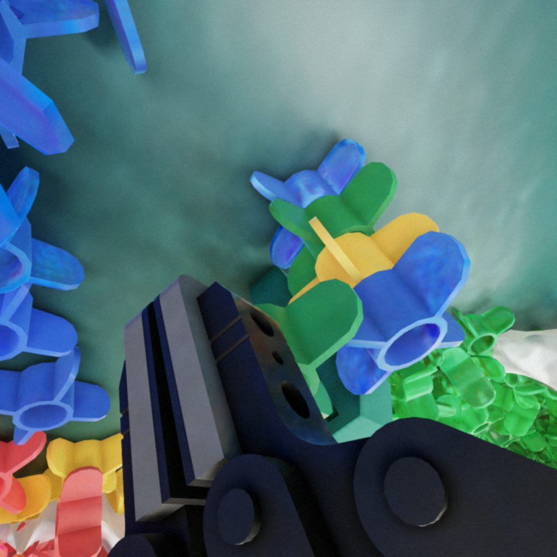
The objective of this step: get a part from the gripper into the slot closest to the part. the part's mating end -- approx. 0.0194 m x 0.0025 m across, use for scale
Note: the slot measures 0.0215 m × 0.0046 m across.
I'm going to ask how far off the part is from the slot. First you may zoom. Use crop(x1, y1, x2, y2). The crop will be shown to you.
crop(280, 340, 450, 510)
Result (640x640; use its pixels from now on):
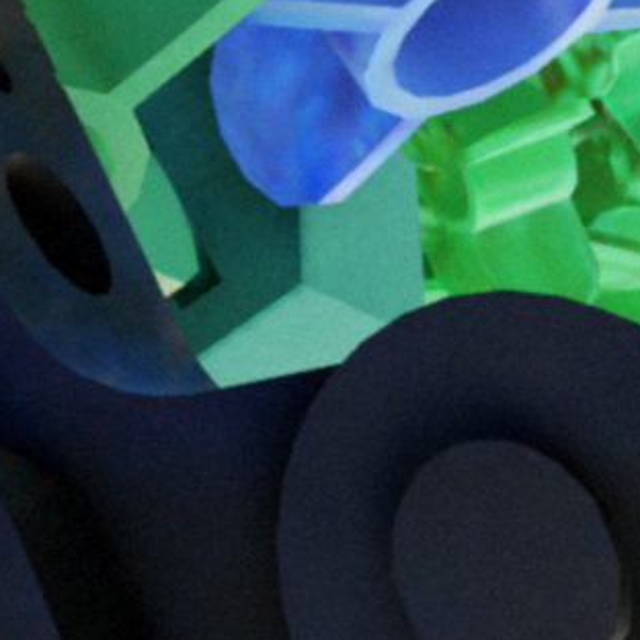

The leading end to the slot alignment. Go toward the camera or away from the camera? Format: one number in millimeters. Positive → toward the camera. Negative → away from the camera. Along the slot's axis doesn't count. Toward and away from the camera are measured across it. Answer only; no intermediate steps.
-13

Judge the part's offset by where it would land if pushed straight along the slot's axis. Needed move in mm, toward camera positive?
-13 mm

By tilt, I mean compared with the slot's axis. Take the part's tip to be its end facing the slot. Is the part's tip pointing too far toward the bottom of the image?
Yes

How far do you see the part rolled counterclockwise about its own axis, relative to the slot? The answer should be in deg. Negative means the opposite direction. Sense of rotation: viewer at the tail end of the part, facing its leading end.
-1

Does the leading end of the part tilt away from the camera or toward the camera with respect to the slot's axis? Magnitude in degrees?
5 deg toward

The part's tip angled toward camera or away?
toward

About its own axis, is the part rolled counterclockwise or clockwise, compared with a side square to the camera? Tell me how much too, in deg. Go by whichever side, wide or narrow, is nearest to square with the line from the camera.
31 deg clockwise

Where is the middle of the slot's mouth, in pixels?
(150, 194)

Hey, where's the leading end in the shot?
(167, 214)

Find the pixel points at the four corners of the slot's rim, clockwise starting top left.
(85, 116), (122, 88), (222, 281), (181, 310)

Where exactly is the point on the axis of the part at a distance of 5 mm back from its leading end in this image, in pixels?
(133, 194)

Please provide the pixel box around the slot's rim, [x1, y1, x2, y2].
[85, 88, 222, 310]

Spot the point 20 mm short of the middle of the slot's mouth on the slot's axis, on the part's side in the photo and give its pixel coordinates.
(33, 137)

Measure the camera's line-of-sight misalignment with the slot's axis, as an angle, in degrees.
32

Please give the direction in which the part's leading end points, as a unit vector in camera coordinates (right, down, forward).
[0.60, 0.51, 0.62]

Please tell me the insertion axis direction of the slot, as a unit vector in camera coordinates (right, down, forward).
[0.56, 0.44, 0.70]

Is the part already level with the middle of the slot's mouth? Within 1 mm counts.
no

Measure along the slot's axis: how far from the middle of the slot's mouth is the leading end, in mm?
18 mm

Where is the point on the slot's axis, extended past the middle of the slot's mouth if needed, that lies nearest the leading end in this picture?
(47, 144)

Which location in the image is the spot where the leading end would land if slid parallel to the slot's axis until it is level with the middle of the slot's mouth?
(265, 261)
